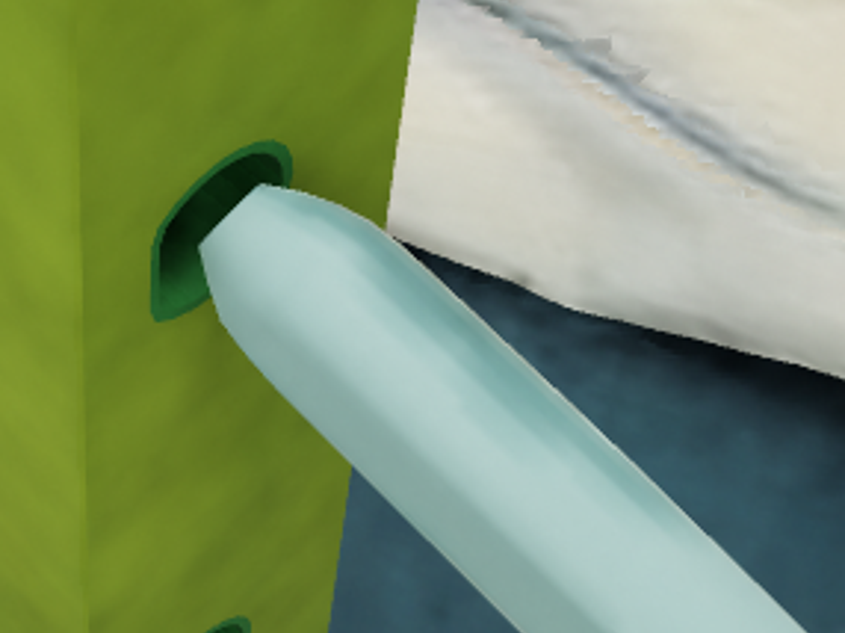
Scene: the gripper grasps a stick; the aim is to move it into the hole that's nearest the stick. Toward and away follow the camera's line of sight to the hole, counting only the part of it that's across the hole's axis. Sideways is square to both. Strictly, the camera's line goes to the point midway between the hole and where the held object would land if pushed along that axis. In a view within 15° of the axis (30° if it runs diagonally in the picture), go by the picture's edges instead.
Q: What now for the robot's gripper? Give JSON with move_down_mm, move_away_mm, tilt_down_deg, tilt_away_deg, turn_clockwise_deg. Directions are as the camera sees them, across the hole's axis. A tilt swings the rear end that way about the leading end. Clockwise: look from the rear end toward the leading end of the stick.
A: {"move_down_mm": 1.8, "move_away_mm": 7.3, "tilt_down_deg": -5, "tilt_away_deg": -22, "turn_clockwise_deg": 0}
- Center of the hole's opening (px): (214, 232)
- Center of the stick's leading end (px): (229, 215)
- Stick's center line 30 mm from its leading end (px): (524, 503)
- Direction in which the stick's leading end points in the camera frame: [-0.70, -0.70, 0.14]
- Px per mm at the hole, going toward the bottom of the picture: 12.8
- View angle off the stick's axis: 88 degrees
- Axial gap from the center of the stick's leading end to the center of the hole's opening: 3.4 mm
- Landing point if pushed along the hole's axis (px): (198, 189)
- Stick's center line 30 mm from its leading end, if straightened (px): (541, 468)
